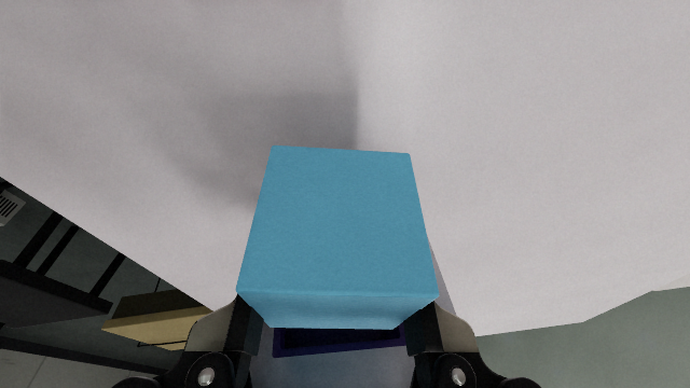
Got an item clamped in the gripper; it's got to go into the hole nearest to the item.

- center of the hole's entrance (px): (337, 283)
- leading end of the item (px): (334, 266)
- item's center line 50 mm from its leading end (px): (339, 220)
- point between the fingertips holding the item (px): (336, 241)
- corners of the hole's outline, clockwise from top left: (286, 238), (378, 236), (401, 338), (279, 349)
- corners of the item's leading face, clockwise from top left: (286, 217), (383, 221), (394, 329), (268, 328)
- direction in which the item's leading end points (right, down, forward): [-0.08, 0.59, 0.80]
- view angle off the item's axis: 20°
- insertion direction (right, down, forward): [-0.11, 0.67, 0.74]
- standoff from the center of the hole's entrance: 14.1 mm
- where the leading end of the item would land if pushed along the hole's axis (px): (332, 277)

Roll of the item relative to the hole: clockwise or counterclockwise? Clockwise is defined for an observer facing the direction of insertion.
clockwise

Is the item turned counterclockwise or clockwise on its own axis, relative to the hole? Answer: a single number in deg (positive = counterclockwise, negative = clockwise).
-5

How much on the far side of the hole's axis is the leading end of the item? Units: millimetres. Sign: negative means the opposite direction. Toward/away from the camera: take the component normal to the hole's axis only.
2.6

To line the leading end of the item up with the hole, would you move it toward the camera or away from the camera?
toward

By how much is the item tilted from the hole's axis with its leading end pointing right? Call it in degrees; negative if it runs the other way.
1

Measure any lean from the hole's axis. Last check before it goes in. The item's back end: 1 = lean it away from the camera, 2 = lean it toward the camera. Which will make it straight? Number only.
1

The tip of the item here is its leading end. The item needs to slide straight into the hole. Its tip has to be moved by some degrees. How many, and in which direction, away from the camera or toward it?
6 degrees, toward the camera.
